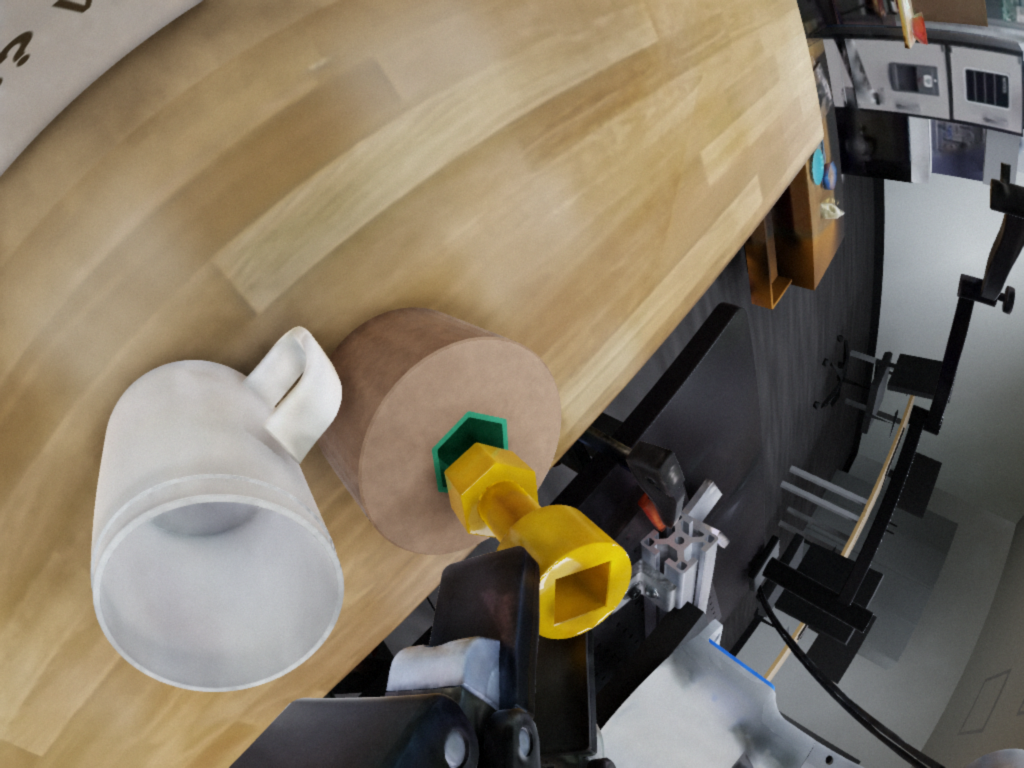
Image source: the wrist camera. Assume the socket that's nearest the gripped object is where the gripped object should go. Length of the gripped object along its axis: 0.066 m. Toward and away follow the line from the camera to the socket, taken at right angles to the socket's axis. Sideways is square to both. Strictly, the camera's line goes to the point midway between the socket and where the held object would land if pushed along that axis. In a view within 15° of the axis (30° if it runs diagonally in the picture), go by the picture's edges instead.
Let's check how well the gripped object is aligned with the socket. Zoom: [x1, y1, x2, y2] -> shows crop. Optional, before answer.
[390, 320, 720, 650]
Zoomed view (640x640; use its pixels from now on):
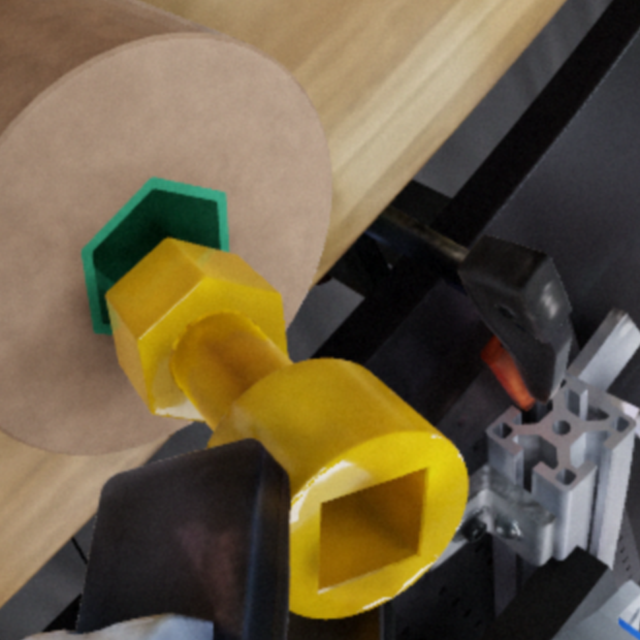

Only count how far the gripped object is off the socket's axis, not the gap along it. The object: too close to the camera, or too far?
Too far

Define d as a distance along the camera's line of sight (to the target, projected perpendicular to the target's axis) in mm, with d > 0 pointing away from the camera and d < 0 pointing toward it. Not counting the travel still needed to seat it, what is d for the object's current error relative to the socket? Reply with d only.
4

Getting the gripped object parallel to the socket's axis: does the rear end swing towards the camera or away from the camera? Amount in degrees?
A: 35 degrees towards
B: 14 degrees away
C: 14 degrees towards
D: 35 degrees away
B
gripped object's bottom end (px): (177, 309)
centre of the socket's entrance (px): (160, 262)
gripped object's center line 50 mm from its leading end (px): (309, 464)
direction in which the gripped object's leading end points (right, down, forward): [-0.40, -0.25, 0.88]
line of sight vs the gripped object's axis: 33 degrees
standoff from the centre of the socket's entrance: 7 mm
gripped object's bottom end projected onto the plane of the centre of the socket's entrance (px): (157, 292)
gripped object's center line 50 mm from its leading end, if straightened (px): (377, 463)
